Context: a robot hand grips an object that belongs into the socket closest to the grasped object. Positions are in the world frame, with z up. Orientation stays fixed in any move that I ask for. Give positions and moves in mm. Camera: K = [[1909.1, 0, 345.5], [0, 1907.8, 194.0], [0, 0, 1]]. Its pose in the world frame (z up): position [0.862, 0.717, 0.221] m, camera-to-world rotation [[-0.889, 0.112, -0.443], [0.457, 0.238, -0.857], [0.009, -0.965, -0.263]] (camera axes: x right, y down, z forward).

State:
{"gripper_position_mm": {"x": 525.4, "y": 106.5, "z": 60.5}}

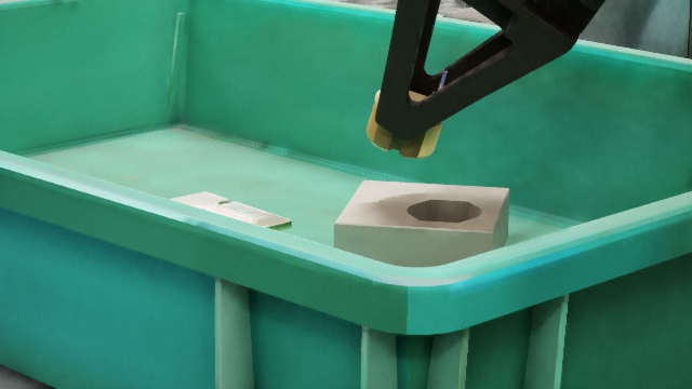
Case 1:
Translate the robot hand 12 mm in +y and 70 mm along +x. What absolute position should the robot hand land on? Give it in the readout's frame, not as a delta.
{"x": 595.4, "y": 118.5, "z": 60.5}
